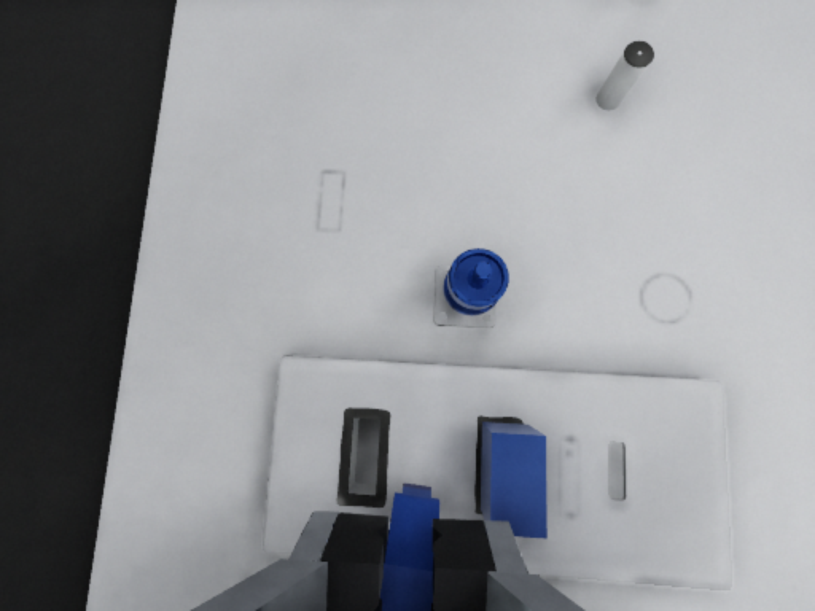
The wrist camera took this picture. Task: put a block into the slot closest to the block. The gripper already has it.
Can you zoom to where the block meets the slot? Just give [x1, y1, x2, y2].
[280, 321, 570, 611]
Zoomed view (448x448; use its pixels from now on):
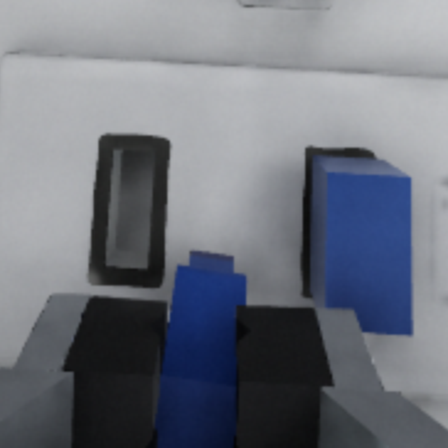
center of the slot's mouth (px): x=129, y=209
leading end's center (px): x=204, y=313
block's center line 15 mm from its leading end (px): x=199, y=369
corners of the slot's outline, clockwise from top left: x=112, y=148, x=155, y=151, x=148, y=271, x=103, y=268
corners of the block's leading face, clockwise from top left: x=190, y=249, x=233, y=255, x=217, y=379, x=174, y=371
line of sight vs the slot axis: 15°
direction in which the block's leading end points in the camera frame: [0.05, 0.05, 1.00]
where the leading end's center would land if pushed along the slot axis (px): x=206, y=295
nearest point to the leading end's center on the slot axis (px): x=121, y=220
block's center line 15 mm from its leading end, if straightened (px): x=199, y=357
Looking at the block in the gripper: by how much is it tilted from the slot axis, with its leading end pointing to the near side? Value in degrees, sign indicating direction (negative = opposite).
5
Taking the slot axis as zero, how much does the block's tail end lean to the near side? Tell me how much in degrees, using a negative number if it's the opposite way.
-5
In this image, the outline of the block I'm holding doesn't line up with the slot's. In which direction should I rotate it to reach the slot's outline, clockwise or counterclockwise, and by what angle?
Counterclockwise, 5°.
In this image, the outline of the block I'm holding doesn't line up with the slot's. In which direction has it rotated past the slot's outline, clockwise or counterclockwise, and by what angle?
Clockwise, 5°.
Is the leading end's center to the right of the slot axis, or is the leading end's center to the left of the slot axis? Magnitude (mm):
right, 16.5 mm
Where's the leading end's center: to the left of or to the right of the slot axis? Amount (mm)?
right, 16.5 mm
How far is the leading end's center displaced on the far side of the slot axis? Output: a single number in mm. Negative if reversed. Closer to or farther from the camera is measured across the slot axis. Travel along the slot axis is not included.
8.5
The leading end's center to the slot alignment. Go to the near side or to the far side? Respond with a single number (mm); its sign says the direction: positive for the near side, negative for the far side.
8.5
